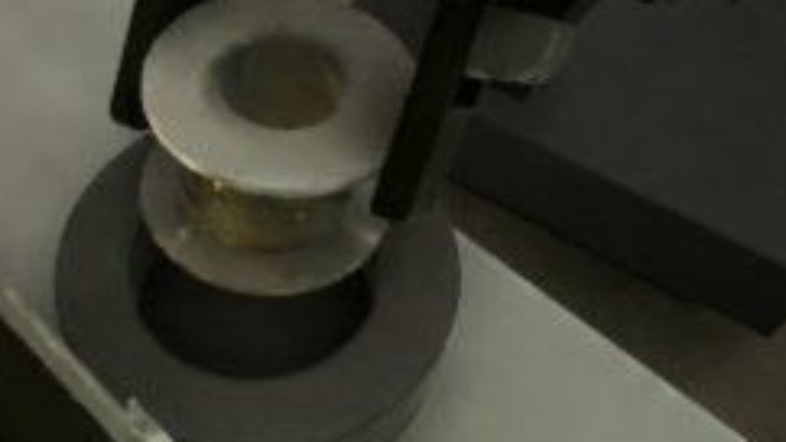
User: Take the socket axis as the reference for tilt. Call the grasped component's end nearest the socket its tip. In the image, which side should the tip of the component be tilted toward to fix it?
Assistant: Right

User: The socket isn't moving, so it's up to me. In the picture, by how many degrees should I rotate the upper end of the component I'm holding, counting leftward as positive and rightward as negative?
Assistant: 7°

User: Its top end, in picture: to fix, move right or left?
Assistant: left

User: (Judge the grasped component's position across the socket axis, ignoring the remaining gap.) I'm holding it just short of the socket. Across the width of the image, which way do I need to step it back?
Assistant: To the left.

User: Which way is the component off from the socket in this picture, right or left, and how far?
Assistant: Right, 3 mm

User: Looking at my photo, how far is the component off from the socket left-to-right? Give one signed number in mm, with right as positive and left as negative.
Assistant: +3 mm

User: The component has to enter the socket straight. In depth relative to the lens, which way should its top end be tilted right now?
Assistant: Toward the lens

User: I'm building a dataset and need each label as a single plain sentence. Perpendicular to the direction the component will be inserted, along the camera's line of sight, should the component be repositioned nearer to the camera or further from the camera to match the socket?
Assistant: It should be repositioned nearer to the camera.
